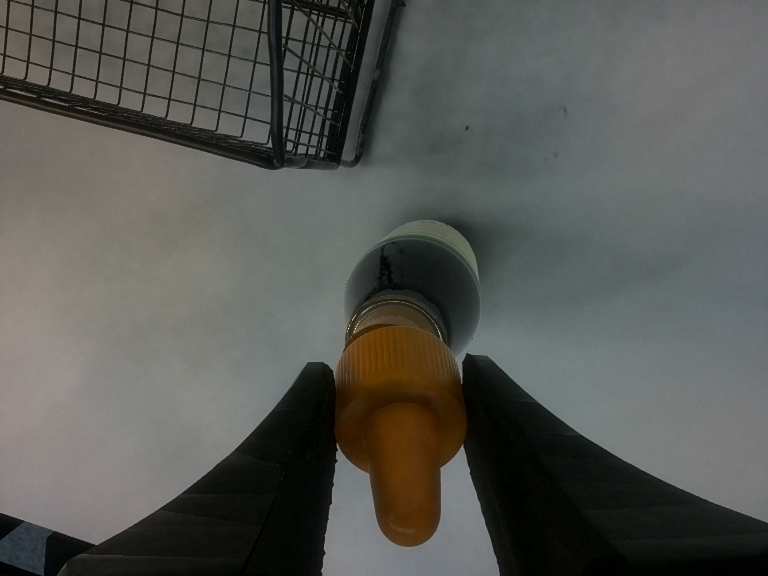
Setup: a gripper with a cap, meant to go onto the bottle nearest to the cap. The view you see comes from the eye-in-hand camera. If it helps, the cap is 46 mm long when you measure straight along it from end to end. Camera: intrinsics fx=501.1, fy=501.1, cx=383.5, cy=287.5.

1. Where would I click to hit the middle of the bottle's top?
(386, 368)
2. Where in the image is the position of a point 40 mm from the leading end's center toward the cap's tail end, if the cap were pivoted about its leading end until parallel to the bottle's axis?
(368, 465)
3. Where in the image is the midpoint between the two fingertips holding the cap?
(398, 391)
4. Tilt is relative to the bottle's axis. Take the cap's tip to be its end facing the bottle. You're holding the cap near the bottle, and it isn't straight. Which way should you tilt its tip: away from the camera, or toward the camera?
away
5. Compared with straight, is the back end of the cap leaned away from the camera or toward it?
Away from the camera
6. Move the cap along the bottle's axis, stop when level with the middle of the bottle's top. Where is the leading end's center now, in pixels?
(400, 367)
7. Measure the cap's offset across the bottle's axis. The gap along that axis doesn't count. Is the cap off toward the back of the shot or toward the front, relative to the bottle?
Toward the front
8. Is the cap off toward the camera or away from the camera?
toward the camera
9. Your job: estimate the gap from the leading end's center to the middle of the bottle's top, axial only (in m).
0.0077 m
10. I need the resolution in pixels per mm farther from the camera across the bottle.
3.4
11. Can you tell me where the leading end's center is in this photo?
(396, 378)
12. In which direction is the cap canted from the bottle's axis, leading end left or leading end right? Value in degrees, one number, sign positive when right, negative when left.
-14
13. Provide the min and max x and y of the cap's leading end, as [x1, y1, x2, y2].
[334, 324, 458, 426]
